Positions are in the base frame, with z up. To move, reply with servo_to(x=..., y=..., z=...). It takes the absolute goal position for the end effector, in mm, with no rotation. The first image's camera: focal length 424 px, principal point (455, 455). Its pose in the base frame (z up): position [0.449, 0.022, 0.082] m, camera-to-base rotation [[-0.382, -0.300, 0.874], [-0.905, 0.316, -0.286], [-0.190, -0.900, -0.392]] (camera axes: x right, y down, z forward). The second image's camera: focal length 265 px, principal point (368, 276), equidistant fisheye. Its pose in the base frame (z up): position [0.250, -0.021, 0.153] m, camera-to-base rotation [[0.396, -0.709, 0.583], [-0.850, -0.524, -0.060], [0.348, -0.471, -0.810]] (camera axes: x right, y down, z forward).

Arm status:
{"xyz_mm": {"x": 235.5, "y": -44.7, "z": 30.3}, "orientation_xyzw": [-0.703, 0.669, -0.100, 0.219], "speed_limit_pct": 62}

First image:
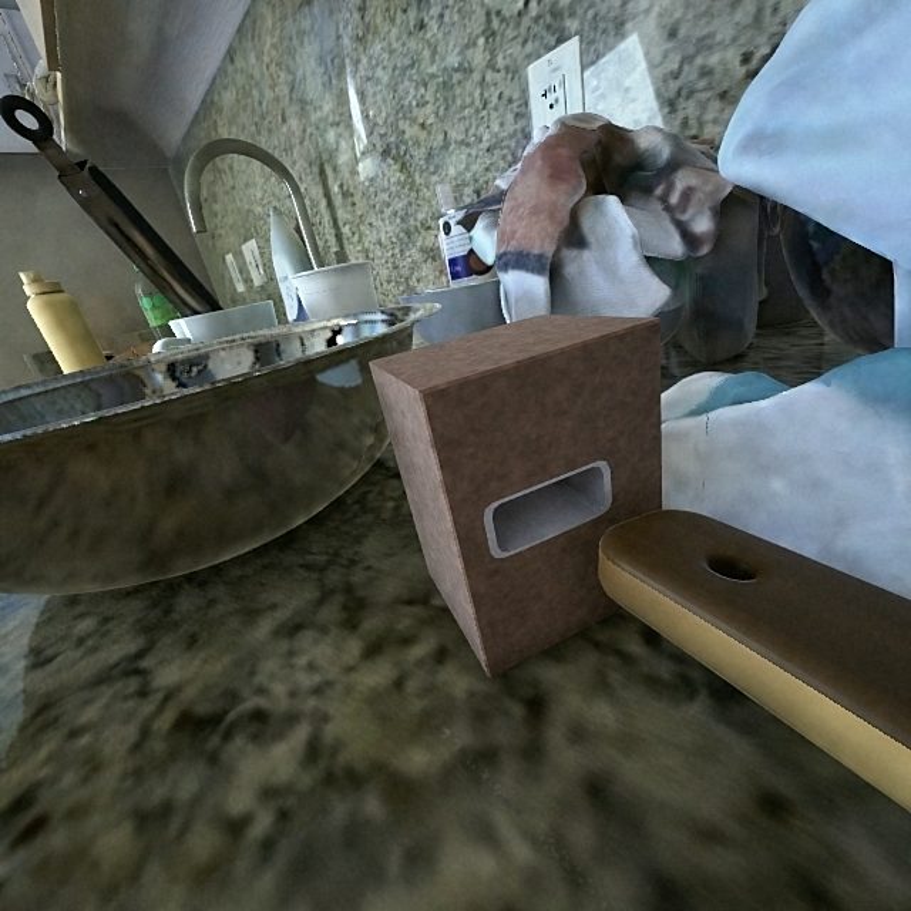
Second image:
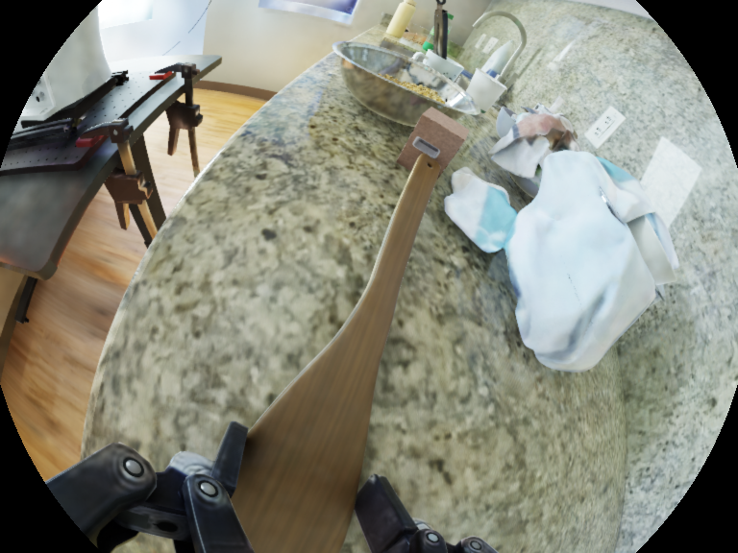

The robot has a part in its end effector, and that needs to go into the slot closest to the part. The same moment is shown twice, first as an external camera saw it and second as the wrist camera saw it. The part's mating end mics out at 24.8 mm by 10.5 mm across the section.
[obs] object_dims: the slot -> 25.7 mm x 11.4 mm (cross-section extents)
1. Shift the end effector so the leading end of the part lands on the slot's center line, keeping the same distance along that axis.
servo_to(x=235.7, y=-34.1, z=36.6)
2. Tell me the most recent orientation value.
[-0.703, 0.669, -0.100, 0.219]
